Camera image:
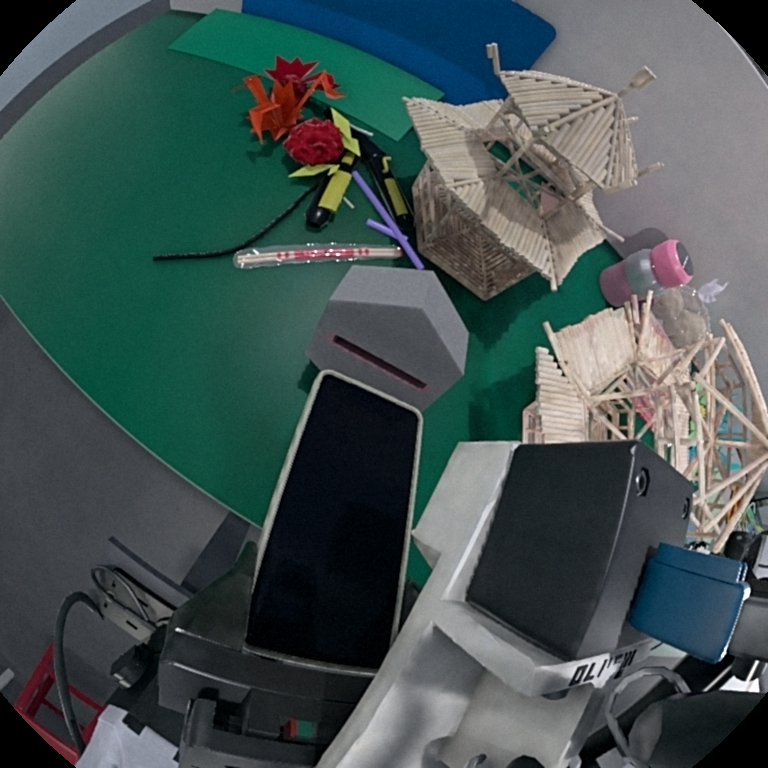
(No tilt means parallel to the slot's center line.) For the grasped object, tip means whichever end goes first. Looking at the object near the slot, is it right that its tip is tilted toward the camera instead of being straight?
No
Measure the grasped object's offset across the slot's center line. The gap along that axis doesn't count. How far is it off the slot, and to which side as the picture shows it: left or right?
2.2 mm to the right
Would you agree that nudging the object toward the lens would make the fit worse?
Yes
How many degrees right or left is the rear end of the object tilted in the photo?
5.6° right.
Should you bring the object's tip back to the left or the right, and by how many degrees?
The right, 5.6°
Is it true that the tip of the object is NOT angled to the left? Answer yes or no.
no
